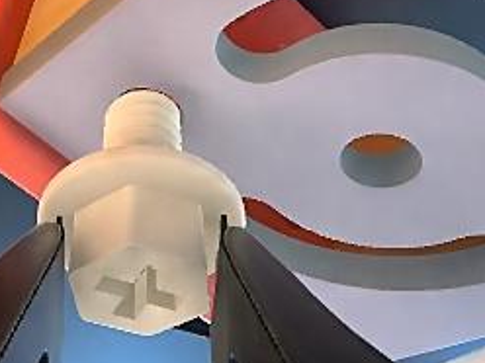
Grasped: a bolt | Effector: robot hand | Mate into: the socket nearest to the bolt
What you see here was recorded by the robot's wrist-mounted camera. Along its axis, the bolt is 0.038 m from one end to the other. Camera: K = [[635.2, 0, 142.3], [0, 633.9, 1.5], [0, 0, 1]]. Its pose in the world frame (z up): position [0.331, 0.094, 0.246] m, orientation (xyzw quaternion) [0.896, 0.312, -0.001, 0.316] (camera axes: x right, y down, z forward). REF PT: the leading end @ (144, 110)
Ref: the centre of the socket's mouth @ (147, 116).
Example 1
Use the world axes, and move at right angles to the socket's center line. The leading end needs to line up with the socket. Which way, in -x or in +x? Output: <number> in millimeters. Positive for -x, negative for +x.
-4

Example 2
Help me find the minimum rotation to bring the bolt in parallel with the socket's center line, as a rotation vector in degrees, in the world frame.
[8, -8, 0]

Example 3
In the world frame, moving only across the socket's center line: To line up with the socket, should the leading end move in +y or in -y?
-y

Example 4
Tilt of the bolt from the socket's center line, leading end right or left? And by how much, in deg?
10° left

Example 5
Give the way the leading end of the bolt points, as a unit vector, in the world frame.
[-0.13, -0.15, -0.98]

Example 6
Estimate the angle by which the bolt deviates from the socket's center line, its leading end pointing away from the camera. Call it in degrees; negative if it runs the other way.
5

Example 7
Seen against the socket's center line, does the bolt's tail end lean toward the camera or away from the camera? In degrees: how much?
5° toward

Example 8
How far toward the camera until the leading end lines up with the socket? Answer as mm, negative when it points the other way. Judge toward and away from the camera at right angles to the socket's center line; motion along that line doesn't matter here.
-7

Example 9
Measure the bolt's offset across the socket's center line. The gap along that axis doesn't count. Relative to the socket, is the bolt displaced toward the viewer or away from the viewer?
Toward the viewer

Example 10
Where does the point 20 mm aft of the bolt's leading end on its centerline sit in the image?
(144, 192)

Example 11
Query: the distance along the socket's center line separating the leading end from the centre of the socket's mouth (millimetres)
6

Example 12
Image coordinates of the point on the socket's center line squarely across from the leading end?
(142, 135)

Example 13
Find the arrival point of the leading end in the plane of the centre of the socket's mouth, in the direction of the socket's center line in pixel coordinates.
(150, 91)

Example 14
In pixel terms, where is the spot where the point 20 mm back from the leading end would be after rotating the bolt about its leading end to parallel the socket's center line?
(121, 194)
